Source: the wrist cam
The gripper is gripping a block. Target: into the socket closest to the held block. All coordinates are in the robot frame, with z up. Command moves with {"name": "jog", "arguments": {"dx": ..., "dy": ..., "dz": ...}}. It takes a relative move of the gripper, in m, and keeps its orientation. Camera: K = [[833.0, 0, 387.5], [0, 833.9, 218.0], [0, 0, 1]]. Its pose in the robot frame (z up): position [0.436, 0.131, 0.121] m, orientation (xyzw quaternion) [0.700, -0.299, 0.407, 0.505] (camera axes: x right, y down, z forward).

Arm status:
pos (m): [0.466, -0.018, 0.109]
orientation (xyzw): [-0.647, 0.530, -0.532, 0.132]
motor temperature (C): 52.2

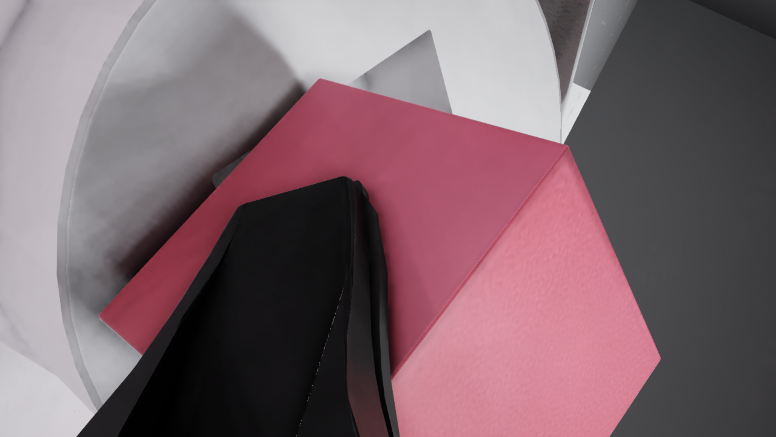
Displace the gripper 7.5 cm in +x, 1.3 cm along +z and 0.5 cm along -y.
{"name": "jog", "arguments": {"dx": 0.075, "dy": -0.005, "dz": 0.013}}
